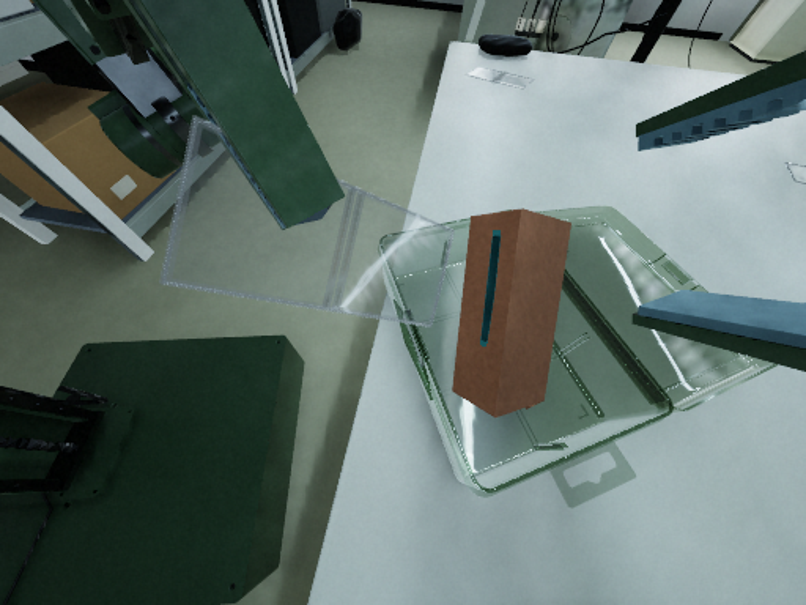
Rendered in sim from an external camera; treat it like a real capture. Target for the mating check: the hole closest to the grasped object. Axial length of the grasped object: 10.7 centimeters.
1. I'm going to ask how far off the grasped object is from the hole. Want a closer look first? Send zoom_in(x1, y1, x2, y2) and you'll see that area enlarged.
zoom_in(80, 70, 580, 570)
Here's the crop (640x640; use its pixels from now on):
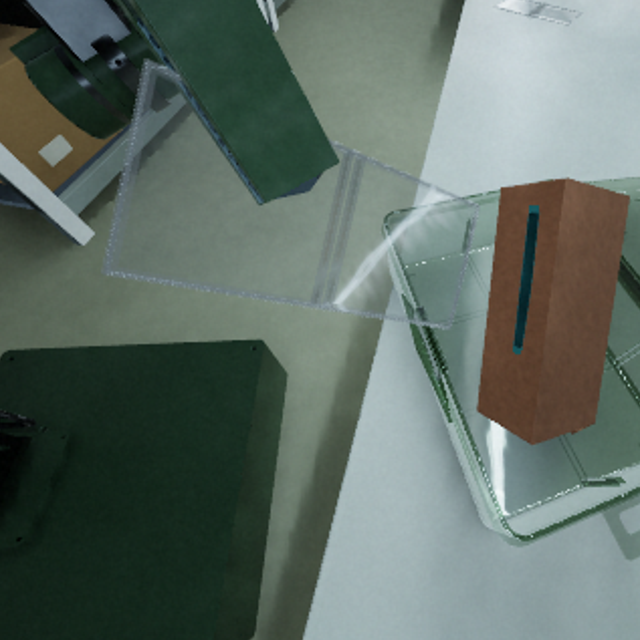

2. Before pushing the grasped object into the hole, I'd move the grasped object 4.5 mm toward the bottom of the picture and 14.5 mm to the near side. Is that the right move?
No. Tilt the grasped object's back end 10° toward the bottom of the picture, pivoting on its leading end. Then make that move, and guide it straight in.
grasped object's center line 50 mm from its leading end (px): [350, 234]
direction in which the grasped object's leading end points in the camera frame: [0.81, 0.17, 0.56]
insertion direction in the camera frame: [0.84, 0.00, 0.54]
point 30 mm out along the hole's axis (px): [468, 280]
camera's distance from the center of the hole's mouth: 14.6 cm
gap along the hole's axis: 19.0 mm
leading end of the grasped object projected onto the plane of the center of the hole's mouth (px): [499, 269]
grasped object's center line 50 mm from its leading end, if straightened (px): [346, 261]
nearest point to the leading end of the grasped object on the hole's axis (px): [491, 280]
